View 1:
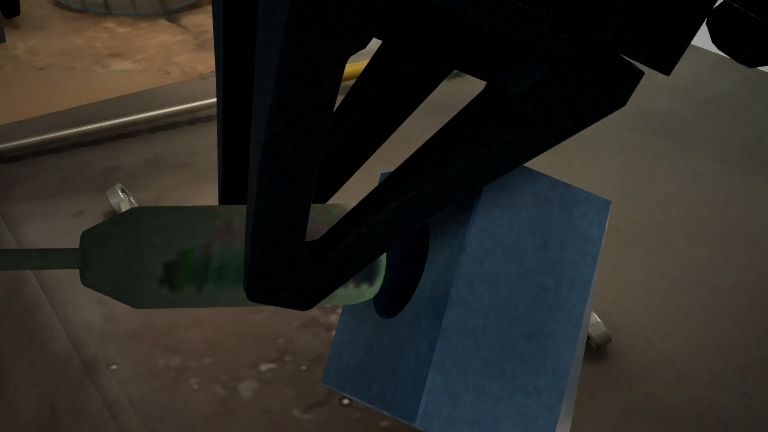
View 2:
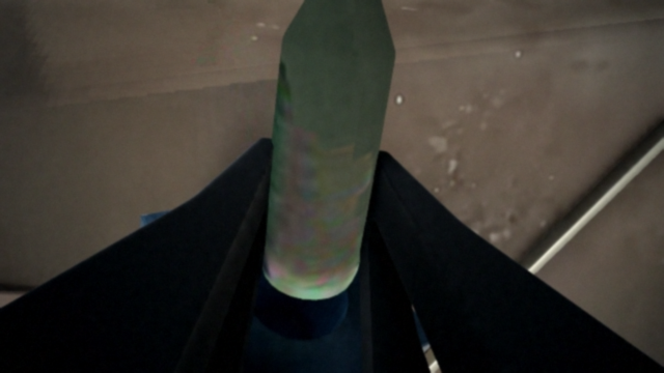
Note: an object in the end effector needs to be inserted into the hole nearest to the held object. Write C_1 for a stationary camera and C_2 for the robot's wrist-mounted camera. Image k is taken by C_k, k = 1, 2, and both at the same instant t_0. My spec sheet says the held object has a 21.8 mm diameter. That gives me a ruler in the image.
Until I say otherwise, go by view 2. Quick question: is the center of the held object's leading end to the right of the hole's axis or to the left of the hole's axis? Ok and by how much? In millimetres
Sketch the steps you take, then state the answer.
Leading end at (308, 270), hole at (297, 289)
Gap along the axis ≈ 8.0 mm
Pushed straight in, it lands at (298, 290)
Its miss has a component of 0.6 px to the right
Scale that way ≈ 4.25 px/mm
Offset = 0.6 / 4.25 = 0.1 mm
Answer: 0.1 mm right

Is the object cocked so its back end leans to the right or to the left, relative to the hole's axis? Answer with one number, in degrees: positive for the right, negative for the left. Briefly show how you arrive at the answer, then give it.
Leading end at (308, 270)
50 mm back along its center line: (339, 42)
If it were straight, that would be at (400, 81)
The difference has a component of 75.9 px to the left
At about 6.08 px/mm, that's 75.9 / 6.08 = 12.5 mm
Its back end leans asin(12.5 / 50) = 14° that way, so its leading end points to the right
Answer: -14

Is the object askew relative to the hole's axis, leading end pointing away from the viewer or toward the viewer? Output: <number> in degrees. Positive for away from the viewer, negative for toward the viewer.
-11
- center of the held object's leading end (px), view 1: (367, 253)
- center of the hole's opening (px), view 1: (399, 264)
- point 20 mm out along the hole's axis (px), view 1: (318, 237)
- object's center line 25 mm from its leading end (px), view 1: (257, 255)
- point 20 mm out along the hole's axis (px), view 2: (324, 236)
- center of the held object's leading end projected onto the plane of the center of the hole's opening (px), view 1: (399, 263)
